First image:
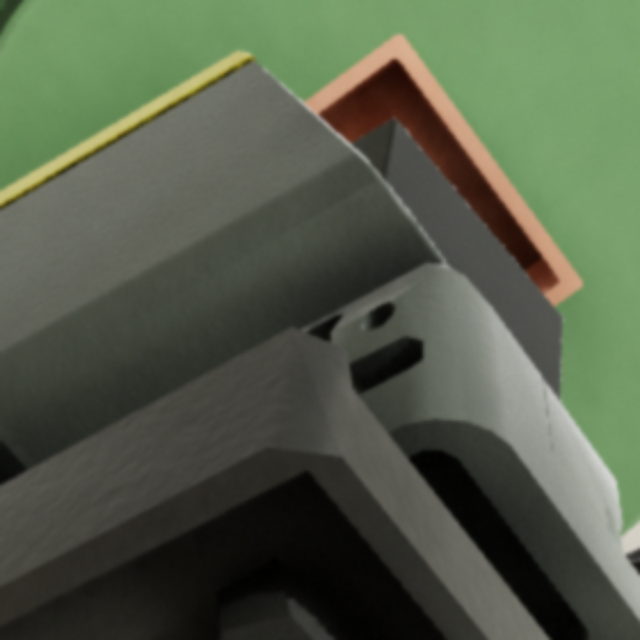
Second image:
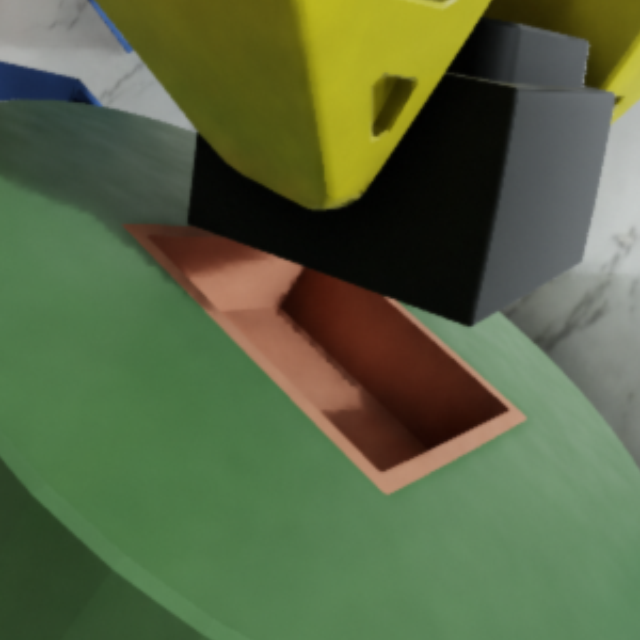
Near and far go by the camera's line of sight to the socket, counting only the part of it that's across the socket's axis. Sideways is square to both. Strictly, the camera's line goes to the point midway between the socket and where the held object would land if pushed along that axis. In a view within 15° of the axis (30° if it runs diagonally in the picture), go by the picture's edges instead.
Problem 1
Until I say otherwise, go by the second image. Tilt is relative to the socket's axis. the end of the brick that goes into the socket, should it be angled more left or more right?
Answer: left
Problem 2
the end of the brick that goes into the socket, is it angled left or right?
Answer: right
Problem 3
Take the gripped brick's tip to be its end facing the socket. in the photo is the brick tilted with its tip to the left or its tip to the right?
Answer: right
